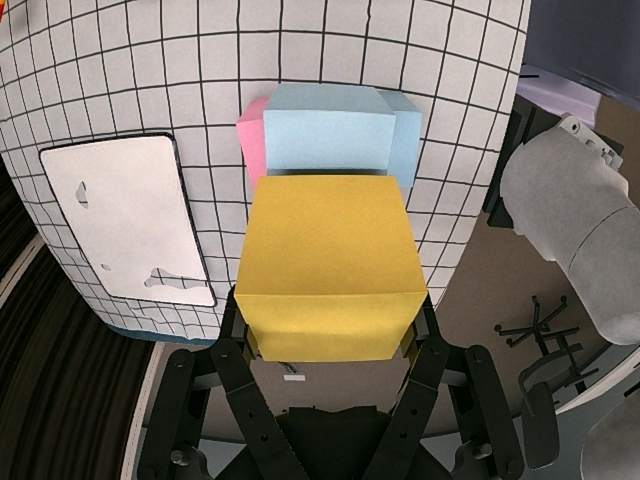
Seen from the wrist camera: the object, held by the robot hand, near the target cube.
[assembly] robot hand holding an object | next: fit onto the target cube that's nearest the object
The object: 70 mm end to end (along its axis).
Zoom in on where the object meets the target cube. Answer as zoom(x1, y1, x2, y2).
zoom(110, 70, 480, 440)
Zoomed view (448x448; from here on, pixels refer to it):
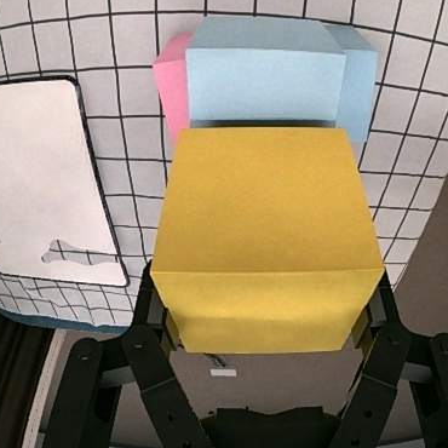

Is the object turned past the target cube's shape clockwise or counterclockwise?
counterclockwise

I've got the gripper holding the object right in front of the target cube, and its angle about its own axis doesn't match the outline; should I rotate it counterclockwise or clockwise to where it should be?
Rotate it 2.3° clockwise.

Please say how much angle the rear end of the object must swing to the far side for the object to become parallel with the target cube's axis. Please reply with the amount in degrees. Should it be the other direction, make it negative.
-6.9

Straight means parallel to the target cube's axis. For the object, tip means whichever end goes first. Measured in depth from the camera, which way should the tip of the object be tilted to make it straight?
Away from the camera

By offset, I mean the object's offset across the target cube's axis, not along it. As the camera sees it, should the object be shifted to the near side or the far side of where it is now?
the near side

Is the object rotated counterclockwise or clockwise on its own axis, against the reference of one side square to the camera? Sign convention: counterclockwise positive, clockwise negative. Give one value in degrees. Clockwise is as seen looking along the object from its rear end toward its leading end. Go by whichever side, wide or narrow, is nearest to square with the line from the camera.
-2.1

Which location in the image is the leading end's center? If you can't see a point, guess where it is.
[261, 185]

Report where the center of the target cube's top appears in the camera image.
[263, 121]

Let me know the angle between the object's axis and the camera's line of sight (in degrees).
45.2°

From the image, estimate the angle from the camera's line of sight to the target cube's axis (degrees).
28.3°

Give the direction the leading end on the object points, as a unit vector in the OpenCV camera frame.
[-0.01, -0.75, 0.67]

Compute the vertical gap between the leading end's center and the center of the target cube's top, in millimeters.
14.0 mm

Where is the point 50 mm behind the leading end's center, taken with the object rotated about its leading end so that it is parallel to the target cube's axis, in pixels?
[265, 267]

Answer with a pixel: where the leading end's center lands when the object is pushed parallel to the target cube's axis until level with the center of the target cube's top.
[261, 168]
